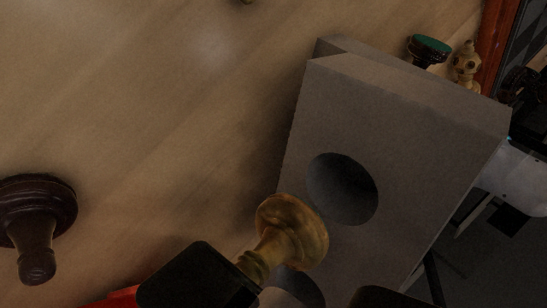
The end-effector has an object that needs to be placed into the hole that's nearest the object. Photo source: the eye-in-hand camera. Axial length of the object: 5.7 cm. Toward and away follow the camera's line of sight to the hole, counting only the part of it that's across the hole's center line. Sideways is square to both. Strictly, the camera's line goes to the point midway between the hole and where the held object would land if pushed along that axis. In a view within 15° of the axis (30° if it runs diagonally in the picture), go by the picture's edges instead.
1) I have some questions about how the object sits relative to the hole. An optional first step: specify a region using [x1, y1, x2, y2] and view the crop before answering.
[180, 100, 380, 300]
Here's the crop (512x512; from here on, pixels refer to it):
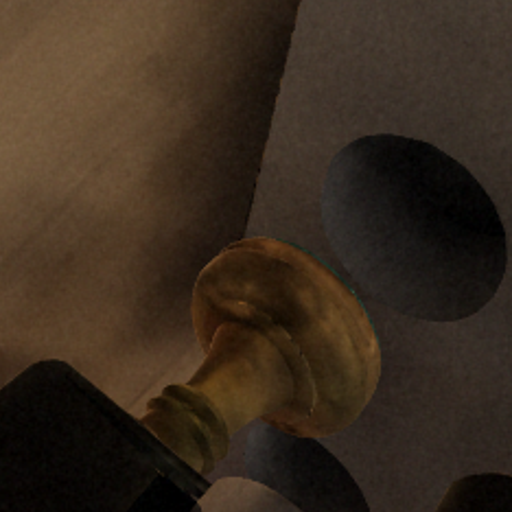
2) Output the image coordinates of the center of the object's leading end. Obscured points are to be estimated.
[298, 320]
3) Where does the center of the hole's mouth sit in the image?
[405, 230]
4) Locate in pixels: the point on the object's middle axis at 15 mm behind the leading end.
[240, 375]
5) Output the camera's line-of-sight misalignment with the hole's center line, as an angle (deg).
38
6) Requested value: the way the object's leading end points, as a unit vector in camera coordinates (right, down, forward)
[0.62, -0.38, 0.69]
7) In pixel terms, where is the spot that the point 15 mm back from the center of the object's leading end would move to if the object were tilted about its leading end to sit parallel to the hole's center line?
[241, 371]
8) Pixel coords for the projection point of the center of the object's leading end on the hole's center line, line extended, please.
[342, 286]
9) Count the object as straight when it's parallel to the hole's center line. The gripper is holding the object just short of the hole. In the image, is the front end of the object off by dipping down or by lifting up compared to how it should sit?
up
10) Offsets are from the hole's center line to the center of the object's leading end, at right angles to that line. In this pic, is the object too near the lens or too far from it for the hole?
Too far
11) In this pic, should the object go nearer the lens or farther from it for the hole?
Nearer
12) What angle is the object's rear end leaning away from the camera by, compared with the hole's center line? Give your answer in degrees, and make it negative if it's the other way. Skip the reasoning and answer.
3
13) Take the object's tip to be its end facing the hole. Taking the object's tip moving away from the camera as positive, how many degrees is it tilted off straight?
-3°
